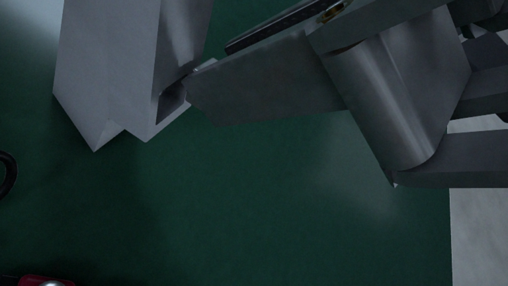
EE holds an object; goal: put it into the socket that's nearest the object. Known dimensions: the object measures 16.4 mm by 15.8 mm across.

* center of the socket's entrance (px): [172, 98]
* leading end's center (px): [199, 77]
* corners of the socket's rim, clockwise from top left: [159, 92], [190, 71], [183, 103], [155, 126]
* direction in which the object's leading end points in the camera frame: [-0.83, -0.53, 0.16]
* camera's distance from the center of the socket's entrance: 14.6 cm
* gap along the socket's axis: 4.0 mm
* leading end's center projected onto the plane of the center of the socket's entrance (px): [191, 72]
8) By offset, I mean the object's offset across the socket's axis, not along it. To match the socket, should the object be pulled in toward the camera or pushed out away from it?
Pulled in
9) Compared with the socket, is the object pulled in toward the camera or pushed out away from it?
Pushed out
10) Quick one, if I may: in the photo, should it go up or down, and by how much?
Down, 12.9 mm
